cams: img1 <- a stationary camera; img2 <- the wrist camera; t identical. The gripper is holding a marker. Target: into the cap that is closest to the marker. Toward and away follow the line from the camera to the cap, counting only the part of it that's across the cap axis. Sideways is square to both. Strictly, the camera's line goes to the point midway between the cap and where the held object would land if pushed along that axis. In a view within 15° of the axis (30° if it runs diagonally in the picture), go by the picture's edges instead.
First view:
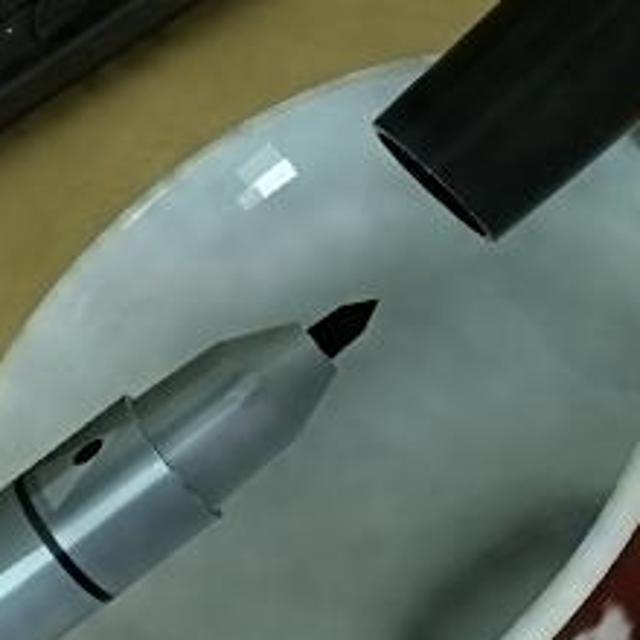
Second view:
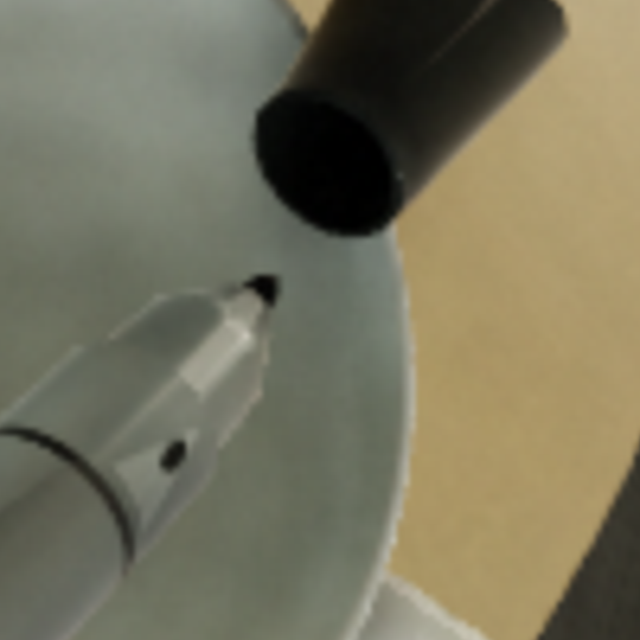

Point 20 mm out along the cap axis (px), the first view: (271, 333)
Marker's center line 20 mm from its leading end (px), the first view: (206, 429)
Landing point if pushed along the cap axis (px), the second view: (337, 213)
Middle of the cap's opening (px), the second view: (326, 165)
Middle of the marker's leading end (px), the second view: (278, 274)
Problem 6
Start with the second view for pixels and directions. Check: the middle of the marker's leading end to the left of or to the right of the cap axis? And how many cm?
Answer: Right, 0.38 cm
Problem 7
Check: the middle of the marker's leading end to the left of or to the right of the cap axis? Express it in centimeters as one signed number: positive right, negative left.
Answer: 0.38
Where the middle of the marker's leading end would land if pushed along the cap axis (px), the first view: (469, 216)
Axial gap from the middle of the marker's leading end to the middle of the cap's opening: 1.06 cm
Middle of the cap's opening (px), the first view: (432, 183)
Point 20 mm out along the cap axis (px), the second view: (208, 282)
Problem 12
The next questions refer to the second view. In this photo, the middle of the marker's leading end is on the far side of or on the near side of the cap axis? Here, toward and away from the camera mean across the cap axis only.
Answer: Far side
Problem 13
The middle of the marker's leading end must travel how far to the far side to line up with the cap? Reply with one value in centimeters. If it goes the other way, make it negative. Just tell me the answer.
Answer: -0.34
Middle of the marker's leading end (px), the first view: (379, 298)
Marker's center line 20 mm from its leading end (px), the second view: (162, 394)
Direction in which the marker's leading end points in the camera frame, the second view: [0.52, -0.46, 0.72]
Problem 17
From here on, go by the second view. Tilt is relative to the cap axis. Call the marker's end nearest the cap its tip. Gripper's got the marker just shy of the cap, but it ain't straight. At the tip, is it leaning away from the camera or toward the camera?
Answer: Away
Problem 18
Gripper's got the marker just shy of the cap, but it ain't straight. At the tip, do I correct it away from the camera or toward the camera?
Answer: Toward
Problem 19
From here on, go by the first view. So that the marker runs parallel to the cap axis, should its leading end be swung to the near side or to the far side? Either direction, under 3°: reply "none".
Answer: none
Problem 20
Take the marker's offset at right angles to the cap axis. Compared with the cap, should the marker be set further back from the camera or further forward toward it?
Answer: Further back
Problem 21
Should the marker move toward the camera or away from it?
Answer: away
